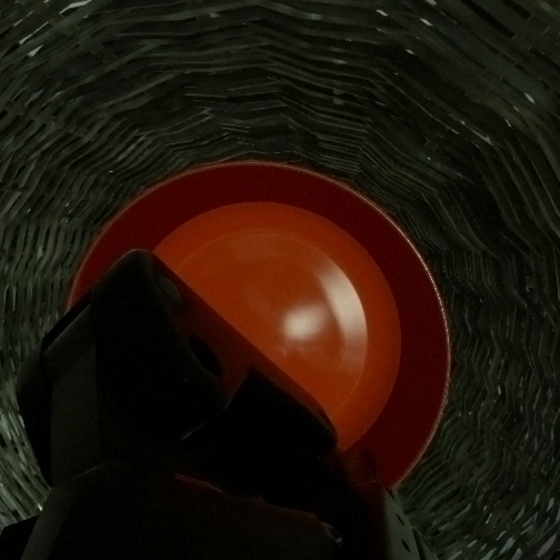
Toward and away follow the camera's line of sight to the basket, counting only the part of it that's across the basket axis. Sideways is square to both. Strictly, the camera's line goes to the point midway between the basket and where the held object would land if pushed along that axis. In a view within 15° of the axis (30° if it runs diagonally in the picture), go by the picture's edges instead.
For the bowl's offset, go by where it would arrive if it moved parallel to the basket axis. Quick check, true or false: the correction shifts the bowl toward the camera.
False
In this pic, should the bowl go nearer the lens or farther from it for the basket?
Farther
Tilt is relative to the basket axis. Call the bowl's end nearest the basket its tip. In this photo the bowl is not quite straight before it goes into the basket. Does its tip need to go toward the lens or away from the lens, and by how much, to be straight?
Toward the lens, 5.5°
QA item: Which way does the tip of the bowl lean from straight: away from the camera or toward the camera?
The tip leans 5.5° away from the camera.
